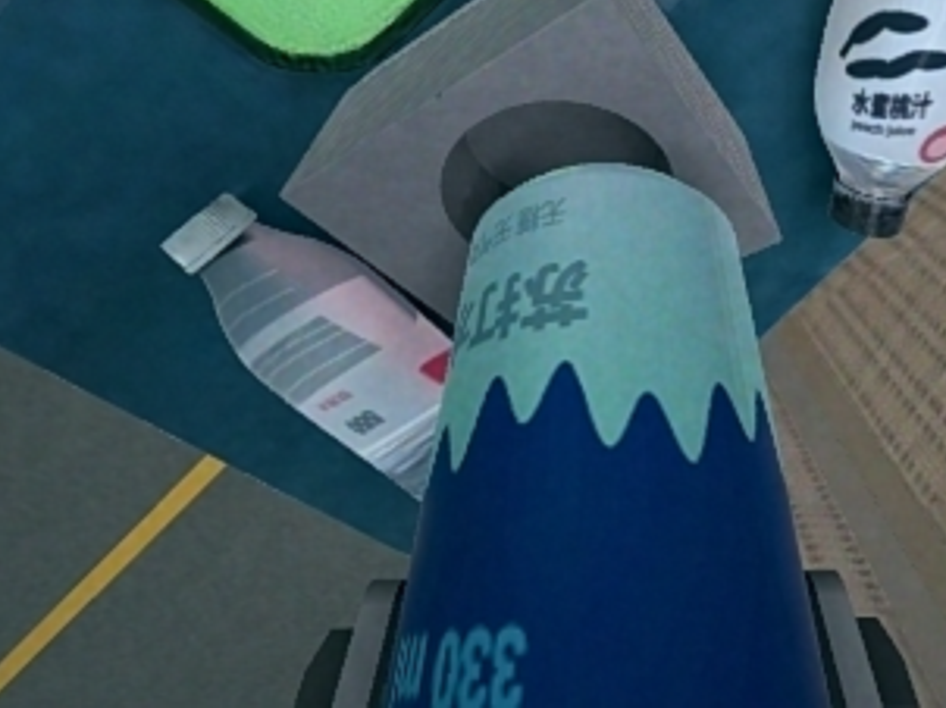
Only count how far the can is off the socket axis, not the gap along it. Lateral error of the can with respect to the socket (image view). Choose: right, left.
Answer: Right
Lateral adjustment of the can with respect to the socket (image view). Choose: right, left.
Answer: Left
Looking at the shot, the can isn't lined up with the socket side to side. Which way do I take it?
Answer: Left
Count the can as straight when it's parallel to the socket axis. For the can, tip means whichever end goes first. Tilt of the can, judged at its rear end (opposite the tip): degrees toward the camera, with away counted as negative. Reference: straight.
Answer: -9°
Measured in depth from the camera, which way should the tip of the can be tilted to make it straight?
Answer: Away from the camera
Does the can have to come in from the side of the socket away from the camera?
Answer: No
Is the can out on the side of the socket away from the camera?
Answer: No
